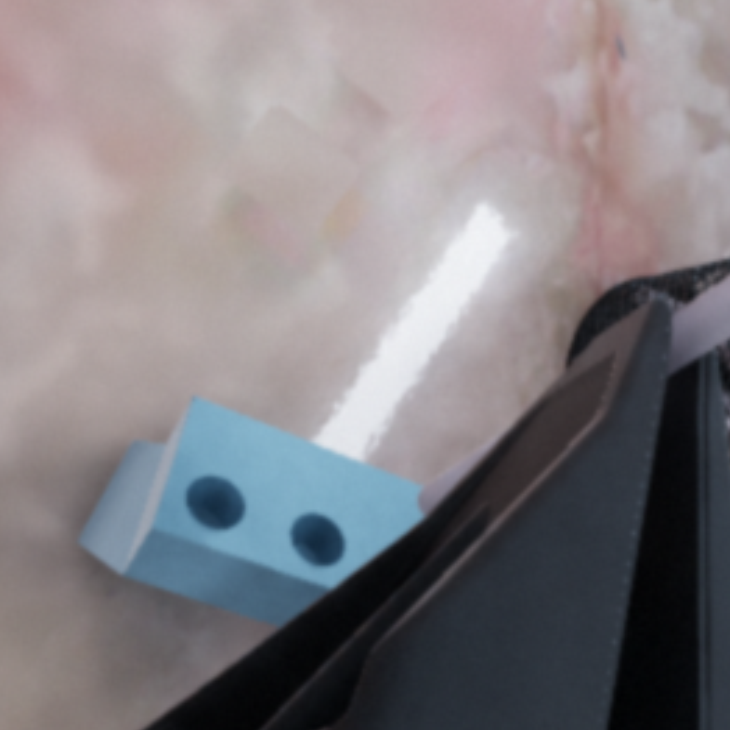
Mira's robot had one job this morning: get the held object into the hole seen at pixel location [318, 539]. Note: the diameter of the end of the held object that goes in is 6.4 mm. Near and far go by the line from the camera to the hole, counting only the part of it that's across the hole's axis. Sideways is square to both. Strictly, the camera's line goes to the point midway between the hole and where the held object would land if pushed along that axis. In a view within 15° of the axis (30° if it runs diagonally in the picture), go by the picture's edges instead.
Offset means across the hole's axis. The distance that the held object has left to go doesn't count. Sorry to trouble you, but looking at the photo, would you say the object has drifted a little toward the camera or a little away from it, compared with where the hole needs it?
toward
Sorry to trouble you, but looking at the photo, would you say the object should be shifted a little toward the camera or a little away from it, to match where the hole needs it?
away
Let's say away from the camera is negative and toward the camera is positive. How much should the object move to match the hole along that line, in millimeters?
-2 mm
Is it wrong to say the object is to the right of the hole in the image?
No
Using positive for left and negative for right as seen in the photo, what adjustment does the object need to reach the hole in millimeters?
+10 mm
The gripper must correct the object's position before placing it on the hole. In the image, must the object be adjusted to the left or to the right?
To the left
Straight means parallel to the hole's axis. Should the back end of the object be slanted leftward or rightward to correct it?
It should be slanted leftward.
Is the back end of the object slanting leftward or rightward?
It slants rightward.
